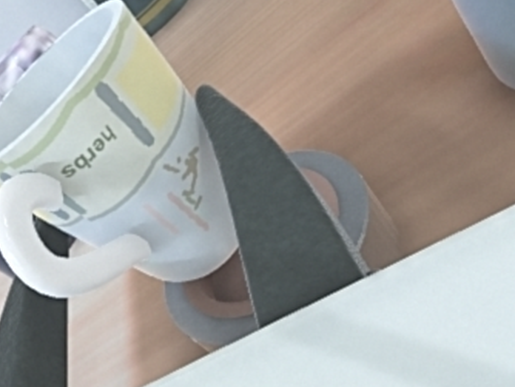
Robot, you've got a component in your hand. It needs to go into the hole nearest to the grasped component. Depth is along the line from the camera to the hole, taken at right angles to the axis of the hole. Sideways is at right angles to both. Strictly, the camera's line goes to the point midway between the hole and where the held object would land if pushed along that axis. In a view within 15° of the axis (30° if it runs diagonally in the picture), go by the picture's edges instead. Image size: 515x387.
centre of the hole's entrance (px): [251, 236]
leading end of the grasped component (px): [202, 232]
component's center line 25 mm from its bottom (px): [164, 197]
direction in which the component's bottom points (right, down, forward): [0.64, 0.57, 0.51]
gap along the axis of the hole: 0.44 cm
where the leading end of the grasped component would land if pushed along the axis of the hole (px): [208, 238]
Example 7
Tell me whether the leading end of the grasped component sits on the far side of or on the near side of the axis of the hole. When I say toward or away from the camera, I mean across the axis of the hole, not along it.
far side
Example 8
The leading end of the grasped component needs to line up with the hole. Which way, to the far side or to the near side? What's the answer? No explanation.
near side
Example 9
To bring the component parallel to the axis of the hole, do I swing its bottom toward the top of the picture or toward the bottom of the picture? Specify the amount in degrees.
0.8° down
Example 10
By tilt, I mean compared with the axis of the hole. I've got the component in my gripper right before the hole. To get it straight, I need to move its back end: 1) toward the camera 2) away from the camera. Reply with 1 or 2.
2
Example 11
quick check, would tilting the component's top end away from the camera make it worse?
no
